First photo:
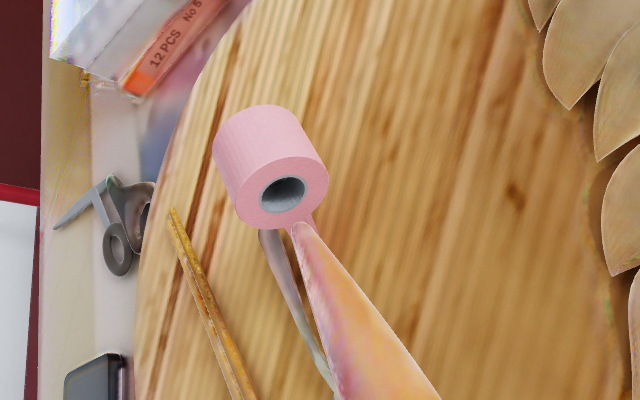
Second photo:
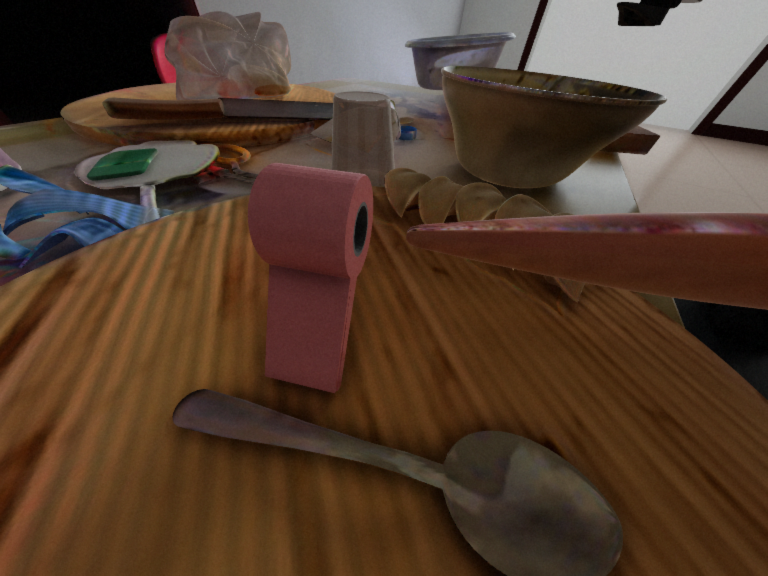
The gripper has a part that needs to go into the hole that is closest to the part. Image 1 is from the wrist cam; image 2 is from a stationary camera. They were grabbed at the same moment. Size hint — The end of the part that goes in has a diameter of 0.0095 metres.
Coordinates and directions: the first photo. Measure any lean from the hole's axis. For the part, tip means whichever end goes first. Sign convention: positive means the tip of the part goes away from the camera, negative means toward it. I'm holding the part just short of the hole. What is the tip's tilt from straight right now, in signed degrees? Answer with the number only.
5
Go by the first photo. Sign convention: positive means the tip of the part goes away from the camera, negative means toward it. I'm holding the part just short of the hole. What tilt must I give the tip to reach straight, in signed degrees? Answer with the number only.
-5
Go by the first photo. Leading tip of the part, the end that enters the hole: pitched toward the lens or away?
Away
